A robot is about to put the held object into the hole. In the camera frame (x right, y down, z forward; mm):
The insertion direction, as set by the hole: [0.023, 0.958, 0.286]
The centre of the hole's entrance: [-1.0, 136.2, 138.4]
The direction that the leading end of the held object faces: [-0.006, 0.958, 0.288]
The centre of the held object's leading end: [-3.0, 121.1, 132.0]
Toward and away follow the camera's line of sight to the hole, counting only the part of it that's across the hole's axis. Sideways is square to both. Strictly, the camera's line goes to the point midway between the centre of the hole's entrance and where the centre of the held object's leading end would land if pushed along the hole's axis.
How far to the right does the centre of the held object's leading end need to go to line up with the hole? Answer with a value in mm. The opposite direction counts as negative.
1.8
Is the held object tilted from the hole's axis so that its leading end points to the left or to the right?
Left
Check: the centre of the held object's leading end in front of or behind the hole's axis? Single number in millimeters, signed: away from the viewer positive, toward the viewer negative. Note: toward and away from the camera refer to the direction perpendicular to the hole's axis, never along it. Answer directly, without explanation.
-1.7
